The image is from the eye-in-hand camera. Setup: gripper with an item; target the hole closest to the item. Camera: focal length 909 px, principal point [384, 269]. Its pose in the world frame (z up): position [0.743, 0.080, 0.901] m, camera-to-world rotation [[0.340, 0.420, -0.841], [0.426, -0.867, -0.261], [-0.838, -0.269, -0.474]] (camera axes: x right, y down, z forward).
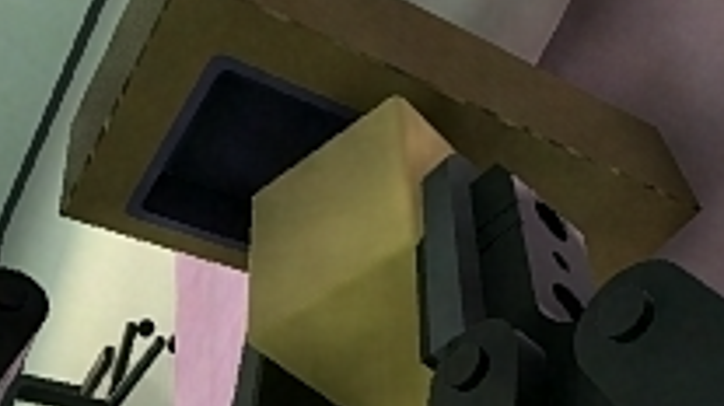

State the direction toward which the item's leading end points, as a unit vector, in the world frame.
[-0.91, 0.39, -0.11]

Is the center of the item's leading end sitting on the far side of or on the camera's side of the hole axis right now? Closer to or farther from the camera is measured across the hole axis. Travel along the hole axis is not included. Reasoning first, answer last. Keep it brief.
Leading end at [384, 202], hole at [270, 176]
Gap along the axis ≈ 6.2 mm
Pushed straight in, it lands at [379, 177]
Its miss has a component of 17.2 px away from the camera
Scale that way ≈ 4.42 px/mm
Offset = 17.2 / 4.42 = 3.9 mm
=> Far side

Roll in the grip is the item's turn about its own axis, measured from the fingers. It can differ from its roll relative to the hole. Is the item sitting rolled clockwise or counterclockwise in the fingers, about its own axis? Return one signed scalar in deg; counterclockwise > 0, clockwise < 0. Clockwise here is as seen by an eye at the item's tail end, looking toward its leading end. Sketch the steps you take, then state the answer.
Across its leading end, its midline runs from [315, 248] to [460, 151]
Square in the fingers, that would run from [323, 253] to [452, 144]
So it's rolled about 7° clockwise
=> -7

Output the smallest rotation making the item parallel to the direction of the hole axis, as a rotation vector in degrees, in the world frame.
[3, 6, 0]

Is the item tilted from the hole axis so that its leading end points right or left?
Right

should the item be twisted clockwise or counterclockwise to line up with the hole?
counterclockwise

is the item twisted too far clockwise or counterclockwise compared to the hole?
clockwise

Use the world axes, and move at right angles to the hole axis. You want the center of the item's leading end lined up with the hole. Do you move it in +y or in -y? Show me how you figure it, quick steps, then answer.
Move right ≈ -18.2 mm, along [0.23, 0.54, -0.81]
Move away from the camera ≈ -3.9 mm, along [-0.32, -0.74, -0.59]
y: -18.2 × 0.54 + -3.9 × -0.74 = -6.9 mm
=> -y

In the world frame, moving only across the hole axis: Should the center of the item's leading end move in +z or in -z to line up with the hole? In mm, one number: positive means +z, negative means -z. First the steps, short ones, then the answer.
Move right ≈ -18.2 mm, along [0.23, 0.54, -0.81]
Move away from the camera ≈ -3.9 mm, along [-0.32, -0.74, -0.59]
z: -18.2 × -0.81 + -3.9 × -0.59 = 17.0 mm
=> 17.0

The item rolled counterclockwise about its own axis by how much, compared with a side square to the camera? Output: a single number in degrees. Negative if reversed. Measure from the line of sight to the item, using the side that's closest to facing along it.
36

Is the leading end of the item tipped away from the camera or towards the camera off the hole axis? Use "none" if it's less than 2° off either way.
Away

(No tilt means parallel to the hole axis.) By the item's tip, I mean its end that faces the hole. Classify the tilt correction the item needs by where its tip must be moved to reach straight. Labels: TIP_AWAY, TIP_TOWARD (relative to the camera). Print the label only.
TIP_TOWARD

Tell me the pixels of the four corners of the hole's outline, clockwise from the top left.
[220, 65], [404, 142], [310, 264], [138, 209]

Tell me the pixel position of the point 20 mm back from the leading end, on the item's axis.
[391, 285]

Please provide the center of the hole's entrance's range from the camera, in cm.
15.5 cm

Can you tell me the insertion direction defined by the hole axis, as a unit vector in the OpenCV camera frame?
[-0.14, -0.73, 0.67]

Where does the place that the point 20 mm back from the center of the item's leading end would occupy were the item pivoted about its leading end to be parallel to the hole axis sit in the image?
[403, 290]

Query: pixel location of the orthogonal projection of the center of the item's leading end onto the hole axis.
[273, 201]
